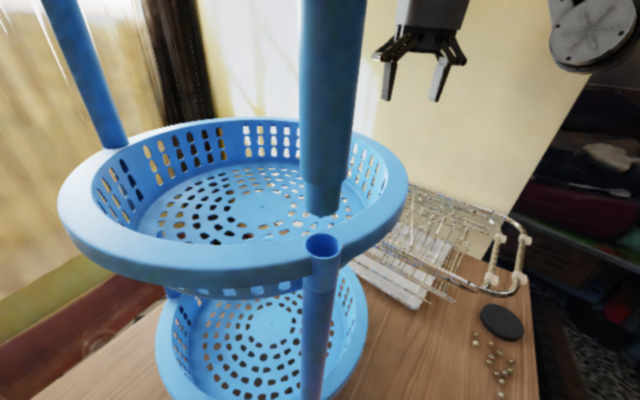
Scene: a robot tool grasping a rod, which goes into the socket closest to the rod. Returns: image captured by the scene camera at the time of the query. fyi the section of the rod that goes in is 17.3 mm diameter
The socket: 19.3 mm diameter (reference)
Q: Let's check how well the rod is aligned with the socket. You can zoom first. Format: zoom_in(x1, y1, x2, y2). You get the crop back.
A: zoom_in(160, 10, 450, 300)
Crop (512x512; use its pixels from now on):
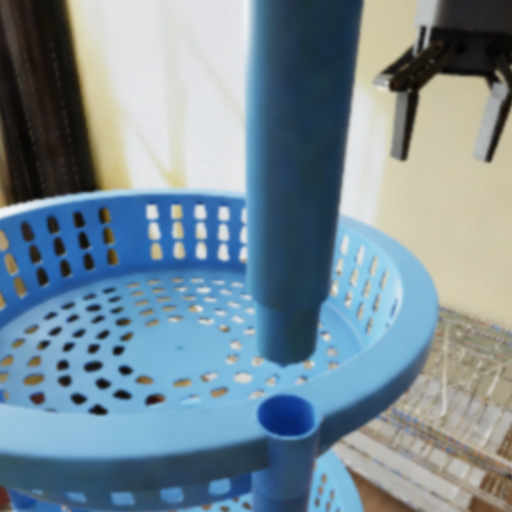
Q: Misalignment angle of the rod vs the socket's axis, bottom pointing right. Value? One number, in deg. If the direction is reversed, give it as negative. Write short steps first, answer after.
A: Bottom at [285, 346]
50 mm back along its center line: [295, 160]
If it were straight, that would be at [299, 157]
The difference has a component of 3.7 px left
At about 4.61 px/mm, that's 3.7 / 4.61 = 0.8 mm
Its back end leans asin(0.8 / 50) = 1° that way, so its bottom points right
Answer: 1
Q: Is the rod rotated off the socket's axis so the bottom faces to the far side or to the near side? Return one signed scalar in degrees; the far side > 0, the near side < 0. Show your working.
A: Bottom at [285, 346]
50 mm back along its center line: [295, 160]
If it were straight, that would be at [299, 157]
The difference has a component of 2.7 px to the near side
At about 0.94 px/mm, that's 2.7 / 0.94 = 2.9 mm
Its back end leans asin(2.9 / 50) = 3° that way, so its bottom points to the far side
Answer: 3
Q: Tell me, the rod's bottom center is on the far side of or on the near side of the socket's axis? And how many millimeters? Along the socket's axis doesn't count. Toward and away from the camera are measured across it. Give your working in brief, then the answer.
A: Bottom at [285, 346], socket at [287, 414]
Gap along the axis ≈ 30.5 mm
Pushed straight in, it lands at [279, 425]
Its miss has a component of 11.6 px to the near side
Scale that way ≈ 2.17 px/mm
Offset = 11.6 / 2.17 = 5.3 mm
Answer: 5.3 mm to the near side
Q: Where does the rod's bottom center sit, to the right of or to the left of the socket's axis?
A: Left
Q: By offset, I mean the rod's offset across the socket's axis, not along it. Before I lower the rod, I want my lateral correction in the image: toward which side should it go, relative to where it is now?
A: The right.
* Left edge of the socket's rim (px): [257, 412]
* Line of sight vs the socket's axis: 47°
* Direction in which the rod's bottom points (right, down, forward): [-0.04, 0.81, 0.59]
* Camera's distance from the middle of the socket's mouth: 14.7 cm
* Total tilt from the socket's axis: 3°
